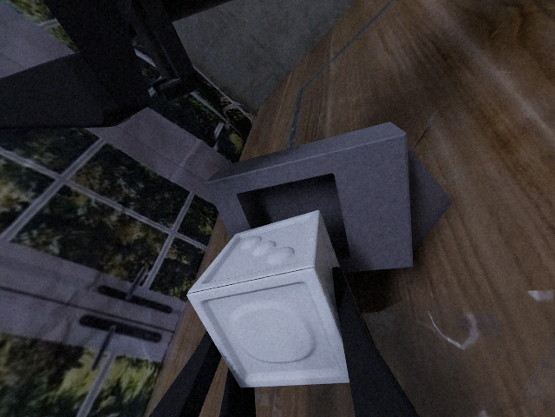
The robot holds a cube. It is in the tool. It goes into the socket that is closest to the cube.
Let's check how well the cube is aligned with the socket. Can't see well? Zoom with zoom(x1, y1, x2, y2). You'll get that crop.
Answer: zoom(220, 107, 530, 417)
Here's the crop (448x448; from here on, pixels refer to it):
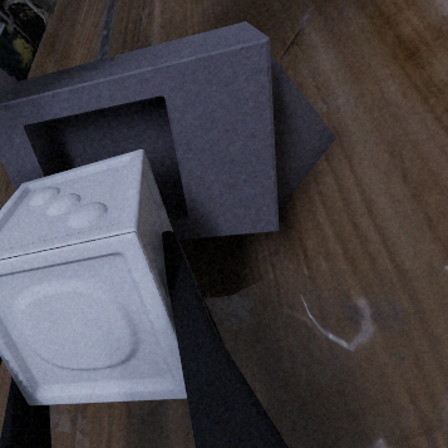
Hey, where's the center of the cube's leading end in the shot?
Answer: (102, 222)
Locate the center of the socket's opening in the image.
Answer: (108, 172)
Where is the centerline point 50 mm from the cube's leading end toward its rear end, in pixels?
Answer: (75, 324)
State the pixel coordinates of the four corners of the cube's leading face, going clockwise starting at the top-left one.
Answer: (21, 182), (144, 147), (184, 263), (69, 283)
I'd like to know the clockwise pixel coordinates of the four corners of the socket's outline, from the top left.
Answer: (22, 125), (164, 95), (189, 217), (67, 230)
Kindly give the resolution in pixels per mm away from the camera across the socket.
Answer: 2.1
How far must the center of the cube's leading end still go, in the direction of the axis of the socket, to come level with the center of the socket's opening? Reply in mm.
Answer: 5.4 mm
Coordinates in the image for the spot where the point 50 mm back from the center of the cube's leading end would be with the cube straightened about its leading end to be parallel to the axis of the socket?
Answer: (79, 343)
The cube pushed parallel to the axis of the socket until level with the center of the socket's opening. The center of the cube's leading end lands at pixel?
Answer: (104, 214)
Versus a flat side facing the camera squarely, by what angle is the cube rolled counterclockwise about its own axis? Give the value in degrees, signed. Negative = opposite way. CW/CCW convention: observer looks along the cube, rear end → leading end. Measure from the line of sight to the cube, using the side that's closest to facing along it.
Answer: 33
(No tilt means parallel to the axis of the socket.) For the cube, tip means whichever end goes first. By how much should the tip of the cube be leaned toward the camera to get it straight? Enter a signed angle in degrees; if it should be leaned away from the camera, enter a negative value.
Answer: 9°
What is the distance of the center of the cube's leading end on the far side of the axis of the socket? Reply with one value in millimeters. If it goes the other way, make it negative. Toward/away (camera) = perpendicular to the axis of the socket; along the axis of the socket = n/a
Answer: 21.4
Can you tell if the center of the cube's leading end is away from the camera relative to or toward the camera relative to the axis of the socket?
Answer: away
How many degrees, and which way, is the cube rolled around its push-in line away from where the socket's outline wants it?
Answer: 6° counterclockwise.
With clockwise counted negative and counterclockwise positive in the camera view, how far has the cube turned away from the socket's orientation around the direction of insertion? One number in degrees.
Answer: +6°
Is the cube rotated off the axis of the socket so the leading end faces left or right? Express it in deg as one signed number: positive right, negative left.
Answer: 2
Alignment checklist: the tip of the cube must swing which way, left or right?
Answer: left
